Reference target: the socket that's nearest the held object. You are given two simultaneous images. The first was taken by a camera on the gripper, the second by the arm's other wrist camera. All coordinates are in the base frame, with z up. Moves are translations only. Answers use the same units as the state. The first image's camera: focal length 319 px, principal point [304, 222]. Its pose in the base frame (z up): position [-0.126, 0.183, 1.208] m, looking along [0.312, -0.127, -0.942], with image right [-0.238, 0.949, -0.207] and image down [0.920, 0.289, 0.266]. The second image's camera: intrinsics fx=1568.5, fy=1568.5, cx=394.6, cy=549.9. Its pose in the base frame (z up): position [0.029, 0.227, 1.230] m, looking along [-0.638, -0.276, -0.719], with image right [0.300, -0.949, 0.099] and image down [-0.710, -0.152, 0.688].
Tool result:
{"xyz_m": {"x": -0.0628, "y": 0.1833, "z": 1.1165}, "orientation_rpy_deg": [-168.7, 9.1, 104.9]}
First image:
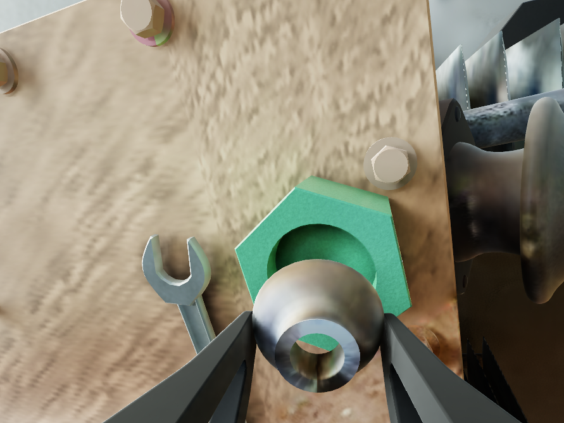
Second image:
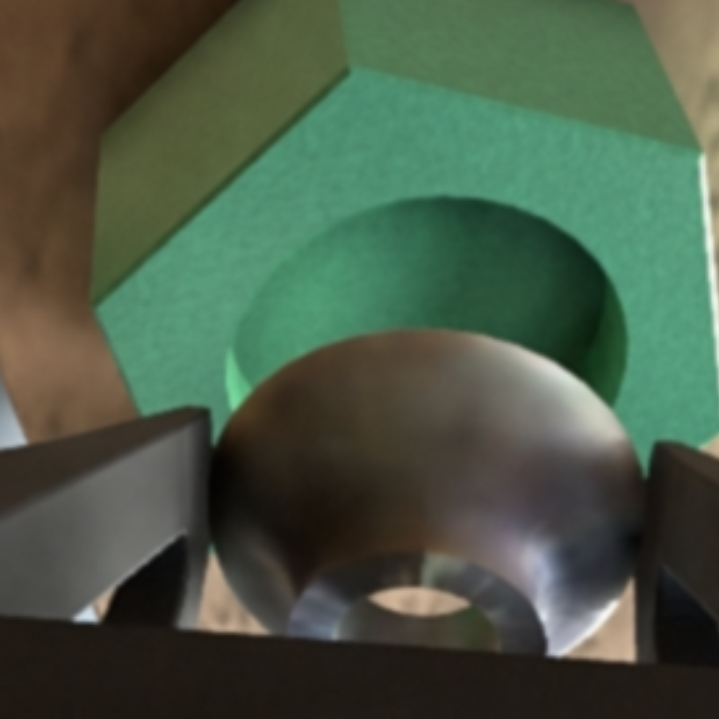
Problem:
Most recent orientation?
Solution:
[-168.7, 9.1, 104.9]
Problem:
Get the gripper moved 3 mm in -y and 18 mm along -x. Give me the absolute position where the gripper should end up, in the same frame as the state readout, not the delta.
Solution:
{"x": -0.0808, "y": 0.1803, "z": 1.1165}
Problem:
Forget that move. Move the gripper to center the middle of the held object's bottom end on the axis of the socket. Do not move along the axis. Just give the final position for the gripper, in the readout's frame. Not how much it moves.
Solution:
{"x": -0.0649, "y": 0.1795, "z": 1.1165}
